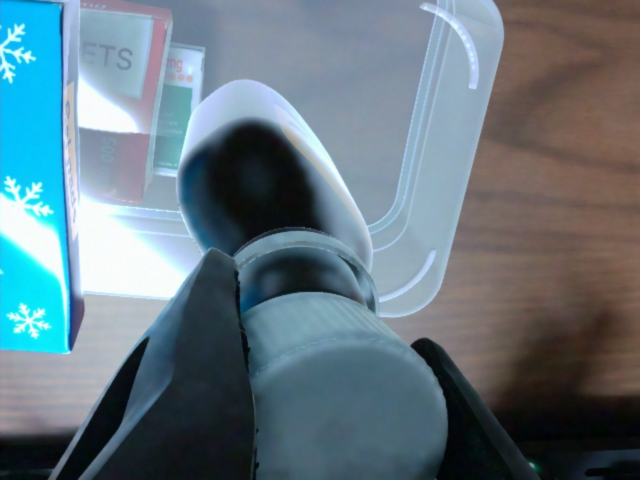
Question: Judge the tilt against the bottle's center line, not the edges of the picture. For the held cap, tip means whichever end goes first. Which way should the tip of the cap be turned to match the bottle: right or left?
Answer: Right
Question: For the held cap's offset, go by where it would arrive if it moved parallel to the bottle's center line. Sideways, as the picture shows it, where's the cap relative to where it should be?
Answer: Too far left
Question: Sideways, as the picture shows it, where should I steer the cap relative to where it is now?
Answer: Further right
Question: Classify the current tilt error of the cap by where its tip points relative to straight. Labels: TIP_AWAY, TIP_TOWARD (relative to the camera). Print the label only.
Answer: TIP_AWAY
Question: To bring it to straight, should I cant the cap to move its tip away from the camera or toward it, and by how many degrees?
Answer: Tip toward the camera, 5.7°
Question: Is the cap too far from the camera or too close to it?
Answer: Too close to the camera, by 6.8 mm.
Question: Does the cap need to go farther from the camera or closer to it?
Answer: Farther from the camera, by 6.8 mm.
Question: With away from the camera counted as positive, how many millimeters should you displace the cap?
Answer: 6.8 mm
